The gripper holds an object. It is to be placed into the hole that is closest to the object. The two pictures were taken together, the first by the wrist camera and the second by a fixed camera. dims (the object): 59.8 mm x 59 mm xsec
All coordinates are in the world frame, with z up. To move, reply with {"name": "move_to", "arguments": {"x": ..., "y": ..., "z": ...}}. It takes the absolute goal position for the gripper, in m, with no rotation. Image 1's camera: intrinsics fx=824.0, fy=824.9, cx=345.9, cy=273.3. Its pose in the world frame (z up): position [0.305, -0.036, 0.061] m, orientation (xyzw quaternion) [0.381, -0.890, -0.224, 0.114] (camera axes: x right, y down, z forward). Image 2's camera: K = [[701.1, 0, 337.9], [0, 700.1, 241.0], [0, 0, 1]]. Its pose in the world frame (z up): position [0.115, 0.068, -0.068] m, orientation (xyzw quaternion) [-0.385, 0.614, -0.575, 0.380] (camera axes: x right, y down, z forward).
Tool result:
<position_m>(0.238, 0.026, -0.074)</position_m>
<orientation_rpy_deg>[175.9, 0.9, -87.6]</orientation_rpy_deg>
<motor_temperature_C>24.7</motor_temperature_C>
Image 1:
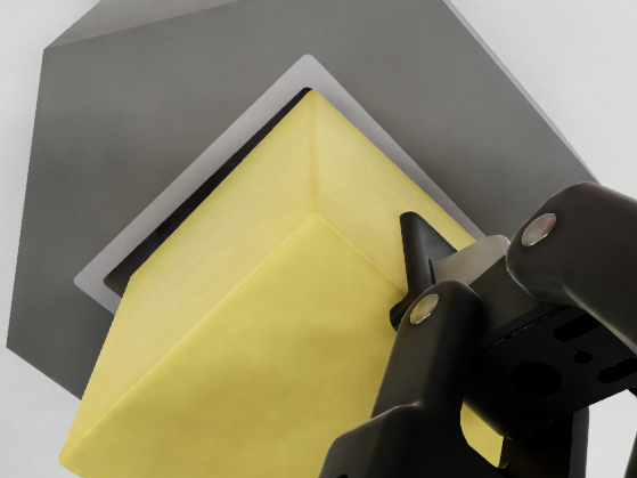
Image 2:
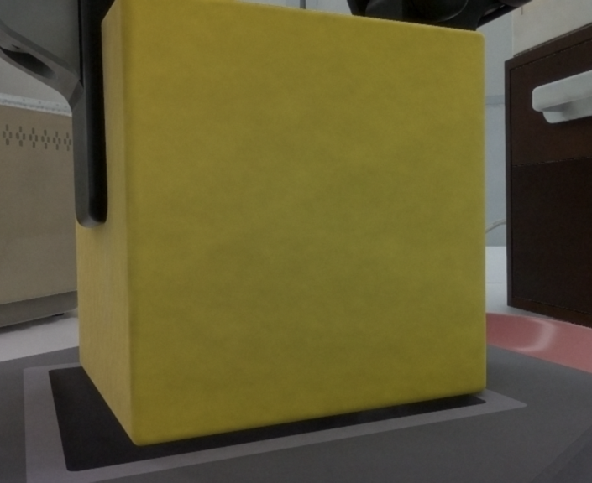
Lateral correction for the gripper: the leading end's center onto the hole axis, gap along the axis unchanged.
{"name": "move_to", "arguments": {"x": 0.238, "y": 0.031, "z": -0.074}}
